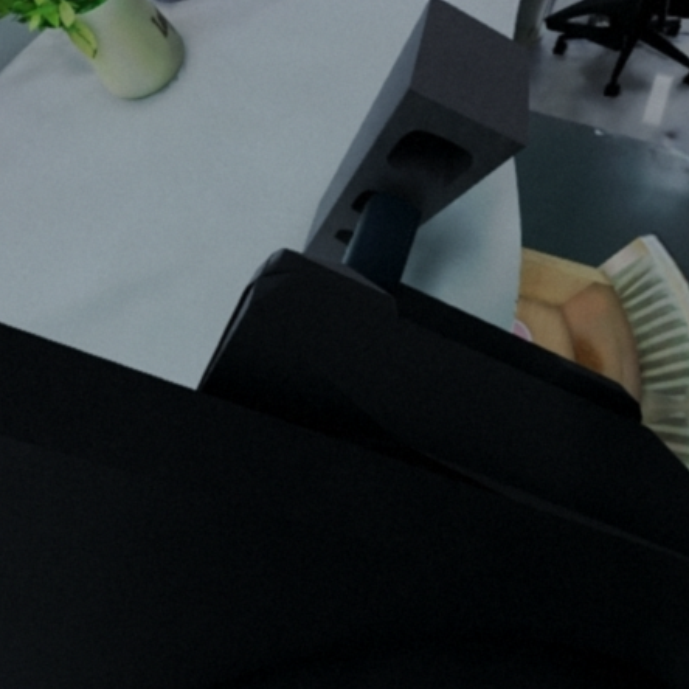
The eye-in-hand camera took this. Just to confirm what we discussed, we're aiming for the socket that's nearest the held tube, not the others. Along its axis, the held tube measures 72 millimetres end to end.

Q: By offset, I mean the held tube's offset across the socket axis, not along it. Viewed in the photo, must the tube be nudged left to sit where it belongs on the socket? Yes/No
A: Yes

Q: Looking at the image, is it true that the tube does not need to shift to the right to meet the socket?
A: Yes

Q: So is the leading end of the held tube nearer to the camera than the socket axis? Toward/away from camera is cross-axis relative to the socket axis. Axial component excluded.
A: Yes

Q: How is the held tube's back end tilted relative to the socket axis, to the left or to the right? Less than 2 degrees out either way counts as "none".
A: Left

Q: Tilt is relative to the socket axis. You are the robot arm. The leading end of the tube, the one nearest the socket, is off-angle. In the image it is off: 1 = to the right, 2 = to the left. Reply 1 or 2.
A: 1

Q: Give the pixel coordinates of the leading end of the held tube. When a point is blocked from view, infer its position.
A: (394, 208)

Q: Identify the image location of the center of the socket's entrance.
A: (383, 208)

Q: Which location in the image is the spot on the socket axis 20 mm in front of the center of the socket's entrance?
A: (373, 250)

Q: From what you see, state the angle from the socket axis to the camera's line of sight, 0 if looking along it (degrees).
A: 60 degrees

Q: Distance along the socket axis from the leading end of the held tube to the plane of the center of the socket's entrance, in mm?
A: 3 mm

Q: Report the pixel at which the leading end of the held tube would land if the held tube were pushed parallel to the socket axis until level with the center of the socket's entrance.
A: (396, 201)
